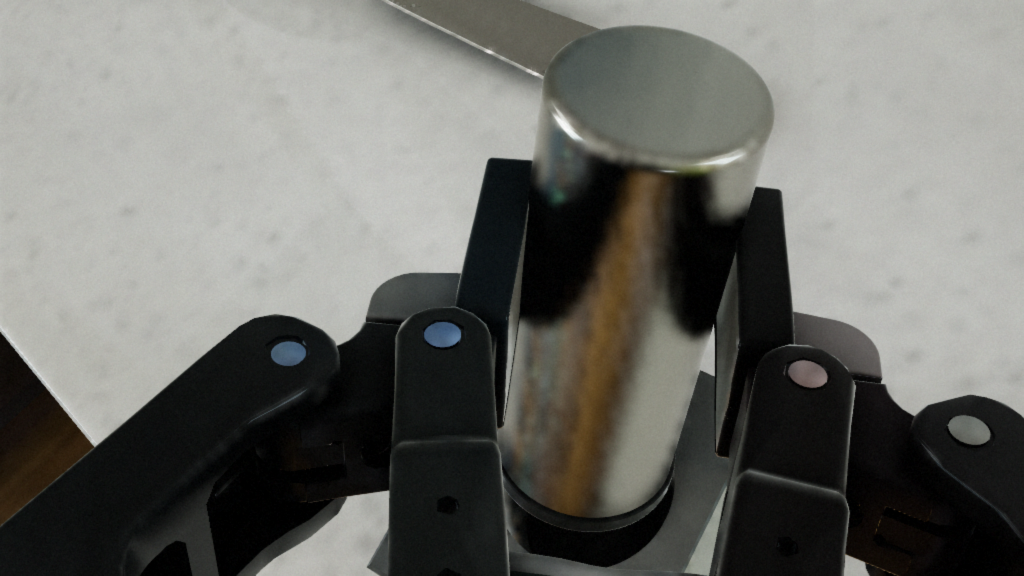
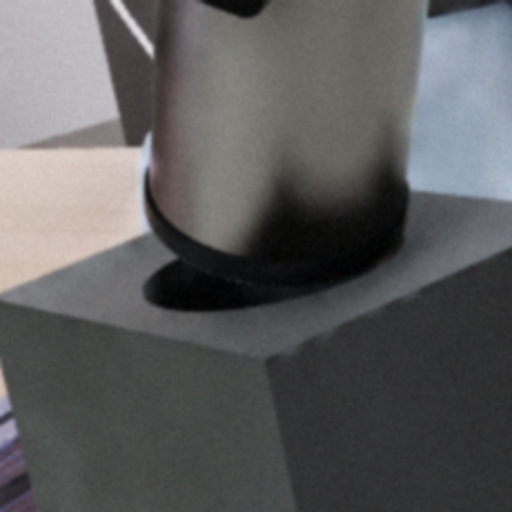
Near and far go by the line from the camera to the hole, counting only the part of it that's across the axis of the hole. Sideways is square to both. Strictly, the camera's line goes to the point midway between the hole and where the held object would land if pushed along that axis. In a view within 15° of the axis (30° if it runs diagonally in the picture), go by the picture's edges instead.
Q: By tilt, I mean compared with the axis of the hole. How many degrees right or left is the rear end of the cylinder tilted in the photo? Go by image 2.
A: 13° right.
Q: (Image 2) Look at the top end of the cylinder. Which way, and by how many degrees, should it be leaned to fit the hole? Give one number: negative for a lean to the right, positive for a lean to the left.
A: +13°
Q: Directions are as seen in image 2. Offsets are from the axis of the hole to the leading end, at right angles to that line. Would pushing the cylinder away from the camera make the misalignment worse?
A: No
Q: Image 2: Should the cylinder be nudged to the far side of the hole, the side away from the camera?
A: Yes
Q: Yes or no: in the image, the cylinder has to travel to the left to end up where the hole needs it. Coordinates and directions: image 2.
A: Yes
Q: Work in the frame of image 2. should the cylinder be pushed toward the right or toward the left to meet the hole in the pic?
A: toward the left
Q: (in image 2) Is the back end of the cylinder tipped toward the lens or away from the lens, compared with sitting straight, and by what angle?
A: Toward the lens, 22°
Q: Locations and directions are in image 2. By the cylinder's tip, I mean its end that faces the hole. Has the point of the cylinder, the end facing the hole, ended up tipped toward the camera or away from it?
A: Away from it
